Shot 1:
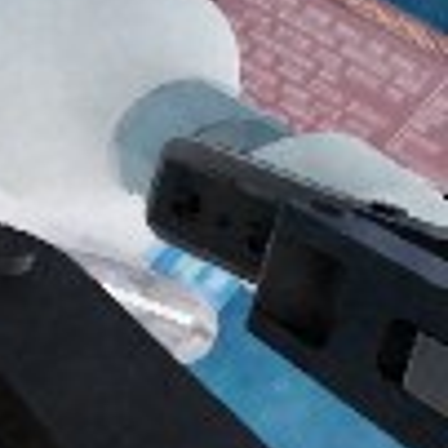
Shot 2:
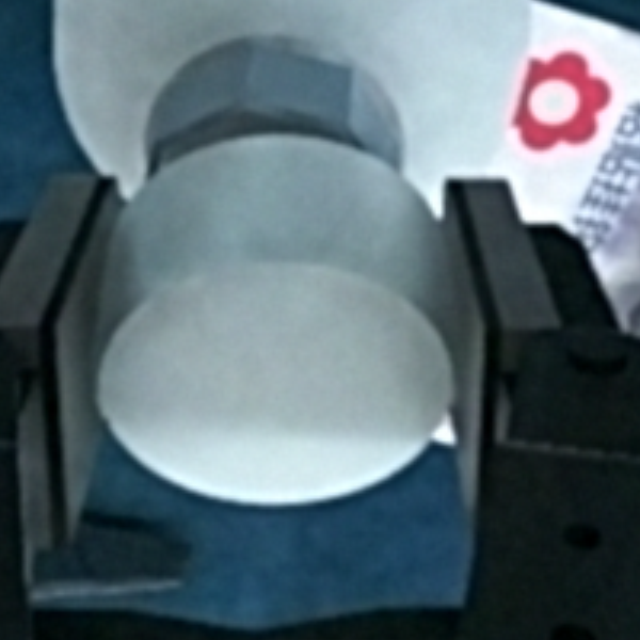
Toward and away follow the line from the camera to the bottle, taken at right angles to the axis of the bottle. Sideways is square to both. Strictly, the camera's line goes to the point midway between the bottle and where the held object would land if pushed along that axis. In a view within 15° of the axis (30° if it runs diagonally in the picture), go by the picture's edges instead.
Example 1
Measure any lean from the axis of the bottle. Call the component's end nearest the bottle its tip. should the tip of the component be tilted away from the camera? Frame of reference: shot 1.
yes

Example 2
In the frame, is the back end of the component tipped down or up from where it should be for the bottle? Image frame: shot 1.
down

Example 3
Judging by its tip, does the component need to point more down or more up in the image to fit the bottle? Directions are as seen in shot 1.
down

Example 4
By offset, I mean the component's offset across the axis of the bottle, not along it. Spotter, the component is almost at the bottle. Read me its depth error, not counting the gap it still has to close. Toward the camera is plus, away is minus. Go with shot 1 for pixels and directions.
-2 mm

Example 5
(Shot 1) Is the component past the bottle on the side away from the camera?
Yes
